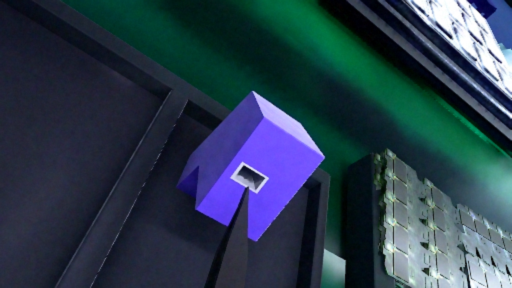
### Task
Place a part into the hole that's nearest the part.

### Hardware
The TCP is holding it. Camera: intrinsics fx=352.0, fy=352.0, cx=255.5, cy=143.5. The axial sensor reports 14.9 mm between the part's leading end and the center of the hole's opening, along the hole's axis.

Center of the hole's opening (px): [249, 178]
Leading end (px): [247, 187]
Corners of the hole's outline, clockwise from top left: [243, 164], [265, 178], [255, 190], [233, 177]
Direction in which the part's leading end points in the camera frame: [0.10, -0.42, 0.90]
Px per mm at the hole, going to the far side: 2.2
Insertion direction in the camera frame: [-0.11, -0.36, 0.93]
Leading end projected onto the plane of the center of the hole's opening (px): [243, 169]
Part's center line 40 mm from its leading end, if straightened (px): [260, 263]
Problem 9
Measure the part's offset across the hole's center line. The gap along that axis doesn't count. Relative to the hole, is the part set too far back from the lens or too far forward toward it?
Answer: Too far forward toward the lens, 4.0 mm.
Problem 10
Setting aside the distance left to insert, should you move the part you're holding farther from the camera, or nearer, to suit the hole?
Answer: Farther
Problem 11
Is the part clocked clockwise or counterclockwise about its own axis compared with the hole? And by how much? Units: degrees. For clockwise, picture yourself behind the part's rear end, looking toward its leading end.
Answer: Clockwise, 13°
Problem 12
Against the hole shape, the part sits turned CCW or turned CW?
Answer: CW
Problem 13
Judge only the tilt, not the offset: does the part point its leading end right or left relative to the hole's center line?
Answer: Right
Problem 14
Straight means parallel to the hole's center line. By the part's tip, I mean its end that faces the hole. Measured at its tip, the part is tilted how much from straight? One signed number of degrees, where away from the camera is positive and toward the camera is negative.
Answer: -2°
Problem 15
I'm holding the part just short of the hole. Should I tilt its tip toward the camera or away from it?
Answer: Away from the camera.
